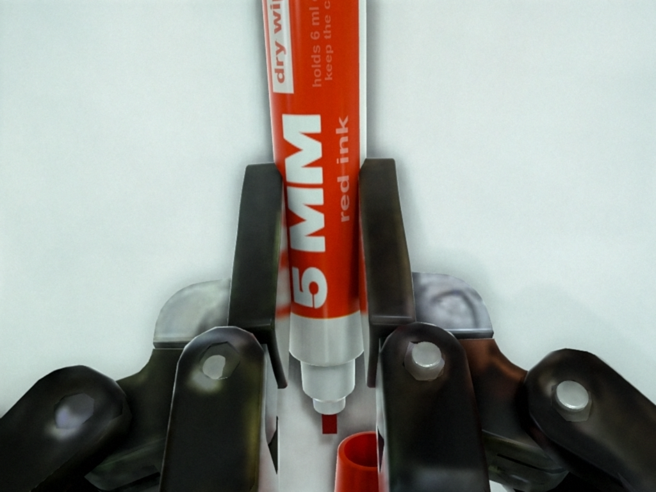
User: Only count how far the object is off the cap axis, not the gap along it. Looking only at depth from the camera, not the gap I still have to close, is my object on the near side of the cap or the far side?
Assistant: It's on the far side.
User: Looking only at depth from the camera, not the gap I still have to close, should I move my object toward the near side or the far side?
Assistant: Toward the near side.
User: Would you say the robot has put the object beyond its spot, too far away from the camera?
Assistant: Yes
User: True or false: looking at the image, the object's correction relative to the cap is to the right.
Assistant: True
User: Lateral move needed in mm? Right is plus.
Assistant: 9.0 mm
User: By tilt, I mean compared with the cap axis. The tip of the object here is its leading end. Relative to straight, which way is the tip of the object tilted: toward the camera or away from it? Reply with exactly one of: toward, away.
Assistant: away
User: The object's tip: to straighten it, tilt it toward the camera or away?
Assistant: Toward, by 4°.
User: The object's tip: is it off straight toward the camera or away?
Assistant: Away, by 4°.
